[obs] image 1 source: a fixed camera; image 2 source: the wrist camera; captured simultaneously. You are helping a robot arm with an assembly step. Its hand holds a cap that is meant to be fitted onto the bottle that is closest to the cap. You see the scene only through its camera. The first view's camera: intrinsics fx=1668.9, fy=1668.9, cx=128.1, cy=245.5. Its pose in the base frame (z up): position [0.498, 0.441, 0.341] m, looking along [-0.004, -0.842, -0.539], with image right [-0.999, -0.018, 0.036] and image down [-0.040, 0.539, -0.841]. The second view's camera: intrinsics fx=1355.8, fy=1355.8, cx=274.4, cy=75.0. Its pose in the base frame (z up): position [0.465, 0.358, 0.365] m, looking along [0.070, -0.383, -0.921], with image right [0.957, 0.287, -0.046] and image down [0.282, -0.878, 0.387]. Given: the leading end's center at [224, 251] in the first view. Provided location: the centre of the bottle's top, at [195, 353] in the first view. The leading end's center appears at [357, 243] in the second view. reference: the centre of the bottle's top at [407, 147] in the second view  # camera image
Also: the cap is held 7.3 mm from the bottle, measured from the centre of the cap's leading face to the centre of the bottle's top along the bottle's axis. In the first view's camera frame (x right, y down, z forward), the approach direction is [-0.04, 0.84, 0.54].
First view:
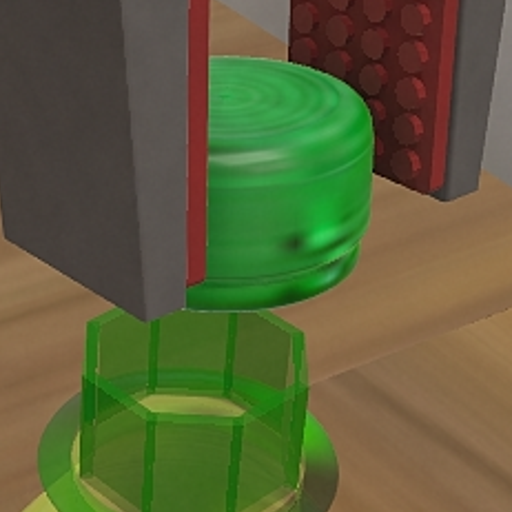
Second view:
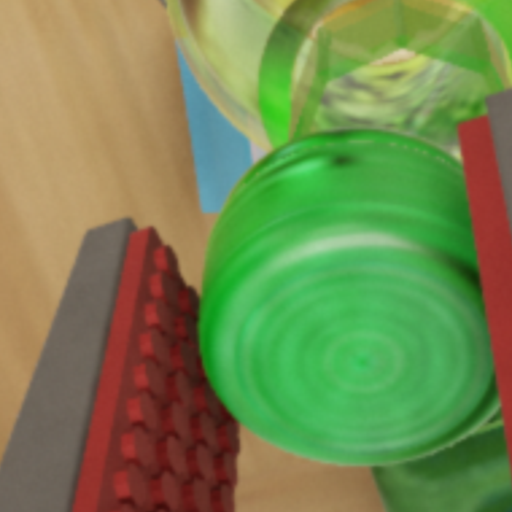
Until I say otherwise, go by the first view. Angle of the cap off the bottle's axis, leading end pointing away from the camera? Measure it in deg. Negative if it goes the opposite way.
-7
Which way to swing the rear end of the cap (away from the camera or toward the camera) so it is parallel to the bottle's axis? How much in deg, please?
toward, 7 degrees
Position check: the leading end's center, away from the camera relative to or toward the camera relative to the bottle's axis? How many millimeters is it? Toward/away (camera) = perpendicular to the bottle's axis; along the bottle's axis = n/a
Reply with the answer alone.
away, 8 mm
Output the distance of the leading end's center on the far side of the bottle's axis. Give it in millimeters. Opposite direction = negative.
8
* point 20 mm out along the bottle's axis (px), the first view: [207, 185]
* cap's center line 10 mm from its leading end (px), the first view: [224, 162]
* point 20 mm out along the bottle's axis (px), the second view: [417, 245]
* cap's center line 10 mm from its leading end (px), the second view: [360, 309]
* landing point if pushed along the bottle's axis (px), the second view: [356, 208]
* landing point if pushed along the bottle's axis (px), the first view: [219, 308]
